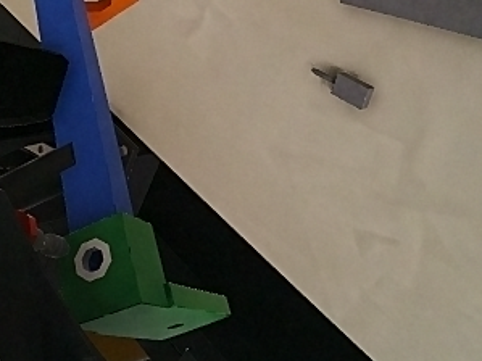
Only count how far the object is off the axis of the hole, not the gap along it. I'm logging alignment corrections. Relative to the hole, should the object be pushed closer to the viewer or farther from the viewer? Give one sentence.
It should be pushed closer to the viewer.
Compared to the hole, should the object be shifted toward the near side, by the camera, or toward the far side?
Toward the near side, 7 mm.
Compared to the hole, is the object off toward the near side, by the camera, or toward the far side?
Toward the far side, 7 mm.
